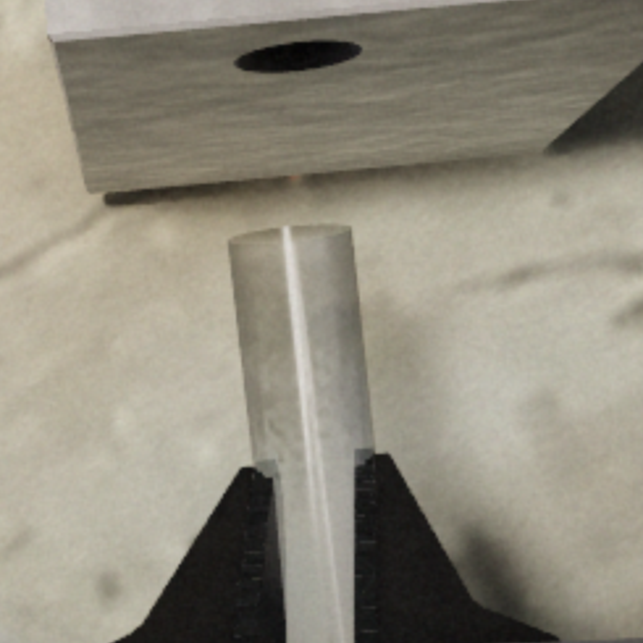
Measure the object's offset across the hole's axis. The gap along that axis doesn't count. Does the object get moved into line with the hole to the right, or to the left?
right

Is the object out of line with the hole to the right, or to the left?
left

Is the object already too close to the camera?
Yes

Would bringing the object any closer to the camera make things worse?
Yes

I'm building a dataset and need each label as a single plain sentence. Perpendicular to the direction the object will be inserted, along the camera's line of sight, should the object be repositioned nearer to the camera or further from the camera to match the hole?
It should be repositioned further from the camera.
